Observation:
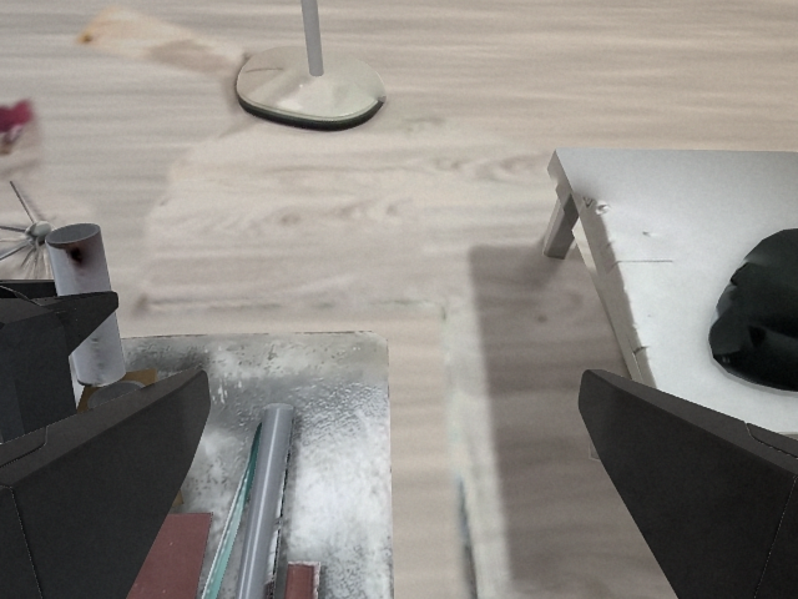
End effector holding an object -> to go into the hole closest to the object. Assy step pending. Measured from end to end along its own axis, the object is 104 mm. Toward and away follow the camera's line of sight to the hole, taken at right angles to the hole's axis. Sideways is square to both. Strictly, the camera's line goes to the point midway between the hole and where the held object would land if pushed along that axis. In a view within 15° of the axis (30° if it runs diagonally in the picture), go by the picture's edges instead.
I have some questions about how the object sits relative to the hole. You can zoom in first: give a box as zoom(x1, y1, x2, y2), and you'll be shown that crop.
zoom(0, 200, 240, 440)
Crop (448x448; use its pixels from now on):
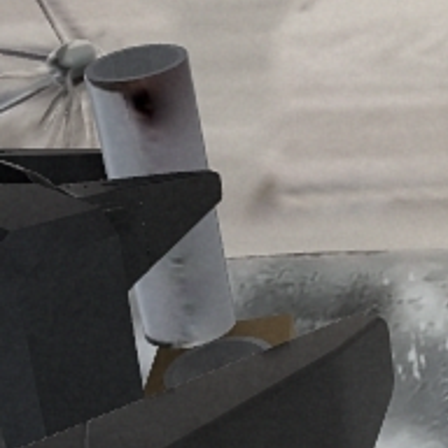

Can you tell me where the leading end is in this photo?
(190, 327)

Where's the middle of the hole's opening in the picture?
(219, 365)

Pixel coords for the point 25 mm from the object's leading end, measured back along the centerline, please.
(178, 267)

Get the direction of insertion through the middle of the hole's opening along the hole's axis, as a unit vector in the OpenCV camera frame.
[-0.06, 0.93, 0.37]

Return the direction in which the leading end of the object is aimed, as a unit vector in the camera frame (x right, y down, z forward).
[-0.07, 0.92, 0.38]

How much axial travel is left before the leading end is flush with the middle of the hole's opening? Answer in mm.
10 mm

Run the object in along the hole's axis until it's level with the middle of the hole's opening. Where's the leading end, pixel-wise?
(195, 349)

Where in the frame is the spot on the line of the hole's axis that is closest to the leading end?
(215, 342)

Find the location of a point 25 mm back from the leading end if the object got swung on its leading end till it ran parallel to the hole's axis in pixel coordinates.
(178, 267)

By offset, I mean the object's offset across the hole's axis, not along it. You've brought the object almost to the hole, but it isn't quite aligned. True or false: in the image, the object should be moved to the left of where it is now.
False

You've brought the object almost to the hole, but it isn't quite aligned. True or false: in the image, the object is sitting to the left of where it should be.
True

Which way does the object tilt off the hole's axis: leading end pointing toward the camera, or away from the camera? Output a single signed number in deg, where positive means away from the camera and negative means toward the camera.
1

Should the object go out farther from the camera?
No
